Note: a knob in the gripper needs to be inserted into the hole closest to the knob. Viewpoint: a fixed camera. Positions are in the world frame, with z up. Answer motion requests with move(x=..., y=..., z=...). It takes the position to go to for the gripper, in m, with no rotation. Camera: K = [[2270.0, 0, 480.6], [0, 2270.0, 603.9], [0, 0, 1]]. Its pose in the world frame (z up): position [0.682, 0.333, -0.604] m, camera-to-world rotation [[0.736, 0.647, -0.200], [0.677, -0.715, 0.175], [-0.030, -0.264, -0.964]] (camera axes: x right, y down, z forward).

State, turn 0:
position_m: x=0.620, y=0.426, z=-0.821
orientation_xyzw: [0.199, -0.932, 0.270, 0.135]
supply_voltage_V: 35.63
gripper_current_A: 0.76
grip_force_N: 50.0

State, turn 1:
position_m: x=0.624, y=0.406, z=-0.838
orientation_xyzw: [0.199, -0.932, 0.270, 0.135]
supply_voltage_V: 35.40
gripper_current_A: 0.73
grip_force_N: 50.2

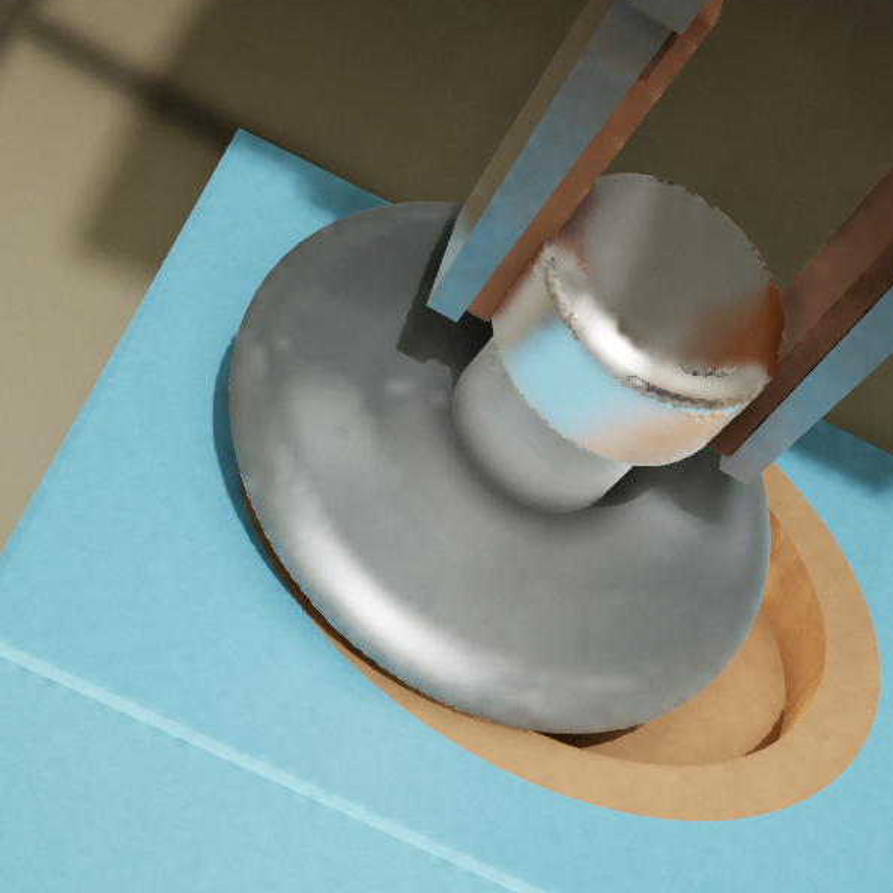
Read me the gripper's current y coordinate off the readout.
0.406
